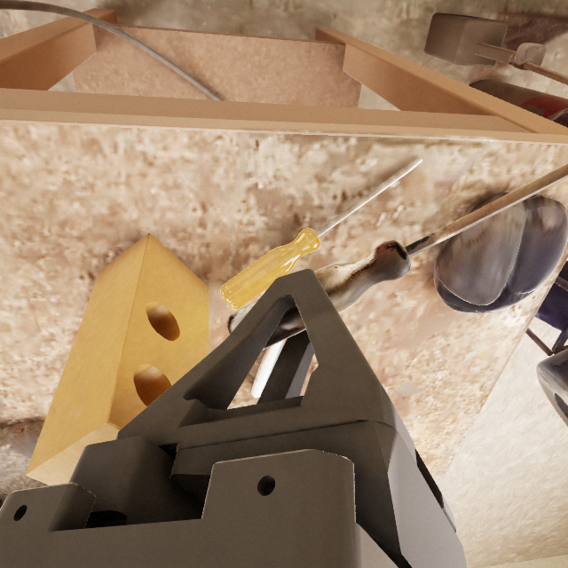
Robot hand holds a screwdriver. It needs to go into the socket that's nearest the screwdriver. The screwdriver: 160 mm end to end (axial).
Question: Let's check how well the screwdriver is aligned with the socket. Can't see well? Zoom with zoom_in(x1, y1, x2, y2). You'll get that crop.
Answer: zoom_in(100, 180, 420, 500)
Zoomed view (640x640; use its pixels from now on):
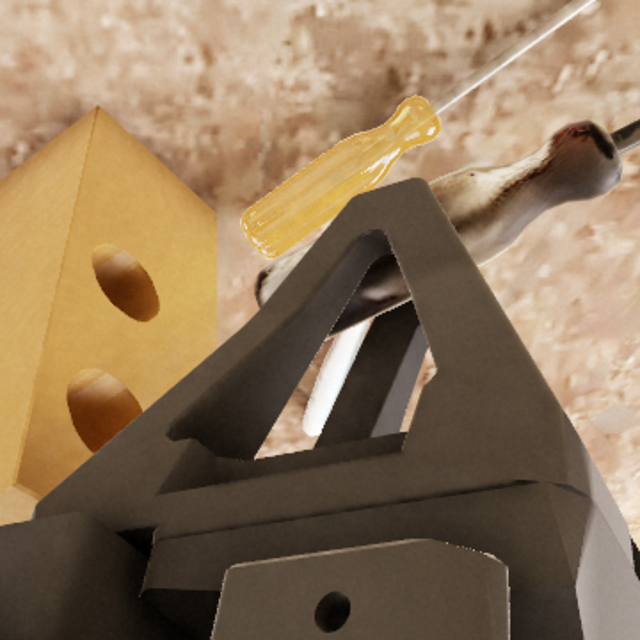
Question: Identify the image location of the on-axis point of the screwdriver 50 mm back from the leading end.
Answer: (510, 194)
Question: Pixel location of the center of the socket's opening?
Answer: (109, 416)
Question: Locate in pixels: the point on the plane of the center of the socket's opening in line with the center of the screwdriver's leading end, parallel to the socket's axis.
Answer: (126, 408)
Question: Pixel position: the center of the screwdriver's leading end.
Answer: (268, 315)
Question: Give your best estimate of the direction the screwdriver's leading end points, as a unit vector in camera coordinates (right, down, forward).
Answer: [-0.88, 0.45, 0.16]
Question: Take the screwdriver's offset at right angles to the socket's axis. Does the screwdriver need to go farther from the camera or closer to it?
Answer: Closer to the camera, by 6 mm.
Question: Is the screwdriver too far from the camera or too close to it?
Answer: Too far from the camera, by 6 mm.
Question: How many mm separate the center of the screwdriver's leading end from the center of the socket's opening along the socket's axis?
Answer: 36 mm
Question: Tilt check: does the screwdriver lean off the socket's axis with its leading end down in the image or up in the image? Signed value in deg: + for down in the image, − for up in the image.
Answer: -6
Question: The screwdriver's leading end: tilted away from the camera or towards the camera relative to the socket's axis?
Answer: towards
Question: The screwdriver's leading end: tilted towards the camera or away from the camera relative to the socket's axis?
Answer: towards
